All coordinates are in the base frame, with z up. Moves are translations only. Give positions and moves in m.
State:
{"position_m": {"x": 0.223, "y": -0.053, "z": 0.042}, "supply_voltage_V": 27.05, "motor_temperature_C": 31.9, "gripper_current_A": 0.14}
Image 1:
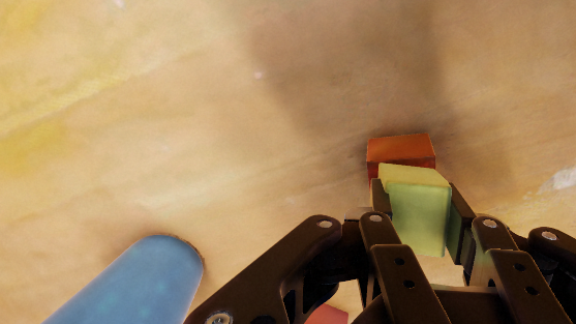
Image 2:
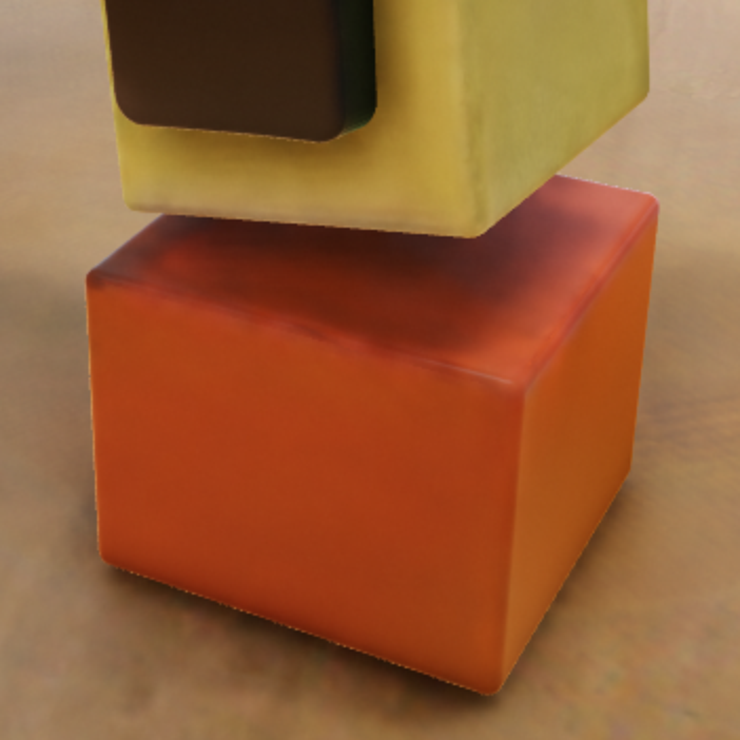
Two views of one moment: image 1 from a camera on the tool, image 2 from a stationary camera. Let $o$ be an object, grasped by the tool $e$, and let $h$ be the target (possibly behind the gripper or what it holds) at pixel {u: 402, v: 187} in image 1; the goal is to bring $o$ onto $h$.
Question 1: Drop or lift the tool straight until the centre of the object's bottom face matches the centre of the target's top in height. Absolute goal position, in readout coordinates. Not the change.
{"x": 0.223, "y": -0.053, "z": 0.036}
